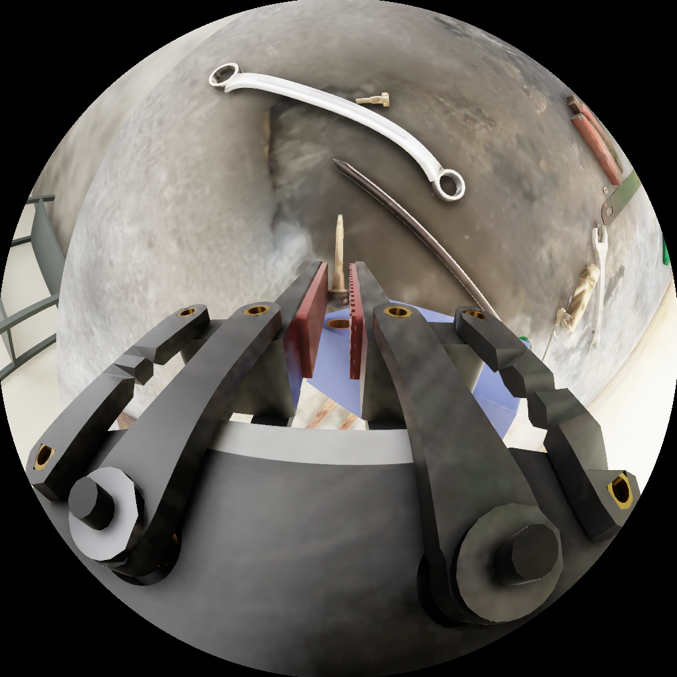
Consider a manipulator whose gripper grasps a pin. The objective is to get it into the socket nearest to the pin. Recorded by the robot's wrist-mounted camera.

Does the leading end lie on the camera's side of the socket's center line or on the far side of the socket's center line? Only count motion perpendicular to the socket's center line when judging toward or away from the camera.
far side
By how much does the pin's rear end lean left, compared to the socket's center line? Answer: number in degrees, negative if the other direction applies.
-1
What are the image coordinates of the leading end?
(337, 307)
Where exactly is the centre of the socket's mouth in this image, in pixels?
(341, 323)
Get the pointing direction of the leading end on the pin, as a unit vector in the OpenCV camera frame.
[-0.03, 0.92, 0.40]
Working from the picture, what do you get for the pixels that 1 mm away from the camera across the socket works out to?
0.6
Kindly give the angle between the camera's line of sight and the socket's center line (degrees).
69 degrees
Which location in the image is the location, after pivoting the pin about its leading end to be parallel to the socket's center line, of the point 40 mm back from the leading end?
(339, 232)
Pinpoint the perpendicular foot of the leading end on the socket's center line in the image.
(341, 308)
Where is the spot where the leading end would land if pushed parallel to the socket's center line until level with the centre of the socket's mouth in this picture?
(337, 322)
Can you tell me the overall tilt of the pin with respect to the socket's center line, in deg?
1 degree
